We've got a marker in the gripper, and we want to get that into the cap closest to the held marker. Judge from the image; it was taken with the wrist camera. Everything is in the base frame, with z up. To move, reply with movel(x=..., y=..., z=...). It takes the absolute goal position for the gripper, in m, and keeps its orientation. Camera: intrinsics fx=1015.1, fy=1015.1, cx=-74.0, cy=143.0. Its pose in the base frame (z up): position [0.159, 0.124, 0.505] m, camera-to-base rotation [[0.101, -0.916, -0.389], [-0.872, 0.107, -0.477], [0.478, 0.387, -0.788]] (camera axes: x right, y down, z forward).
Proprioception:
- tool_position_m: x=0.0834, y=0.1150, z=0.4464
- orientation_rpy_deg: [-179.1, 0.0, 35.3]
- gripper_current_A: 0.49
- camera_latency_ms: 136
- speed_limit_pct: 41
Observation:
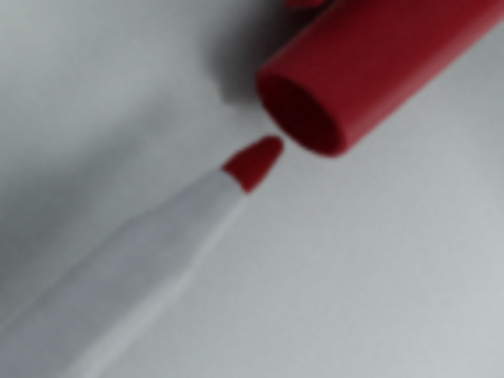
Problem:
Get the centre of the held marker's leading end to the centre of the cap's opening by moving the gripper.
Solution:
movel(x=0.0844, y=0.1106, z=0.4441)
